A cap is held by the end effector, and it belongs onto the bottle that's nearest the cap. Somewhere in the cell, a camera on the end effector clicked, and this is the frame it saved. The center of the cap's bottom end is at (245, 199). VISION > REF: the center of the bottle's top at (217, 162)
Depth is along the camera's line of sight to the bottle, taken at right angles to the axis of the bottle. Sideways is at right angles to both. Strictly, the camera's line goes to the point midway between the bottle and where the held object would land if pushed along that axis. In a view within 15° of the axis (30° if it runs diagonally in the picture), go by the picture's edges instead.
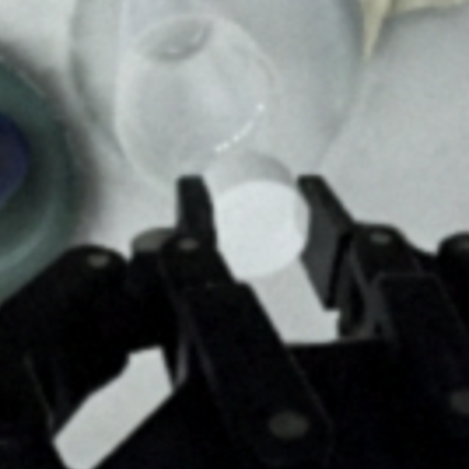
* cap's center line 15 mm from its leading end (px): (254, 226)
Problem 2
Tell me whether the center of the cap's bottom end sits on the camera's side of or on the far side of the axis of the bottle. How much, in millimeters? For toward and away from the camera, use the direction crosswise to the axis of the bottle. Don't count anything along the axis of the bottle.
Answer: camera's side, 4.5 mm
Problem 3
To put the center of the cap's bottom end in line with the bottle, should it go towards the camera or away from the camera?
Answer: away
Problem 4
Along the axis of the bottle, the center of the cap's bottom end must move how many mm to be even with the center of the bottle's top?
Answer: Hard to tell from this far: roughly 22 to 45 mm. A closer look would help.
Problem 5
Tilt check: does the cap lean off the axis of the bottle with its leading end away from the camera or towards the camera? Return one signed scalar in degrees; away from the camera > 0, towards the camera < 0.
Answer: -1
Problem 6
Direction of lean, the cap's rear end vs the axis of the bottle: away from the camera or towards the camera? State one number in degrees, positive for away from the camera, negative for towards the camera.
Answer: 1
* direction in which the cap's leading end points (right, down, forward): [-0.01, -0.35, 0.94]
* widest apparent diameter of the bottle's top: 97 px
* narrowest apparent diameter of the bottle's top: 86 px
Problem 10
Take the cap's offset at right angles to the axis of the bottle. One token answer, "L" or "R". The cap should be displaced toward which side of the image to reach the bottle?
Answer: L
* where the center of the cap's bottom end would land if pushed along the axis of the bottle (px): (226, 147)
